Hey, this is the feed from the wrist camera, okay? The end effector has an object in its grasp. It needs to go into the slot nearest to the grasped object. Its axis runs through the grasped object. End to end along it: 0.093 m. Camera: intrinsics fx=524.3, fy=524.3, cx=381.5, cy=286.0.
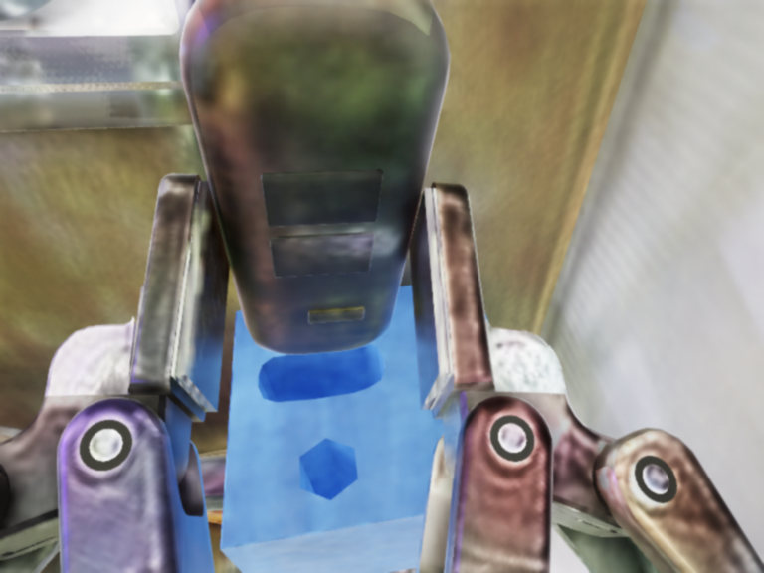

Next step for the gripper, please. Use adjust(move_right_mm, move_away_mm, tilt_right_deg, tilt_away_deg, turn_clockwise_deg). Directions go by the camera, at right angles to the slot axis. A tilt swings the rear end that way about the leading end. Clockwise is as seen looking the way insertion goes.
adjust(-2.3, 9.5, -6, 12, 0)
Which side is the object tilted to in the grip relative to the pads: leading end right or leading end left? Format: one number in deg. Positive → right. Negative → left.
0
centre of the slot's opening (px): (321, 373)
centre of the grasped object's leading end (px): (320, 338)
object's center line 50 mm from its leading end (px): (319, 215)
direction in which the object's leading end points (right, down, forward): [-0.09, 0.54, 0.84]
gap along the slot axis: 28.9 mm
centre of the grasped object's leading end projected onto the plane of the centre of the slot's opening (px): (335, 395)
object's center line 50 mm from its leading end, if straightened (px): (280, 183)
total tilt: 14°
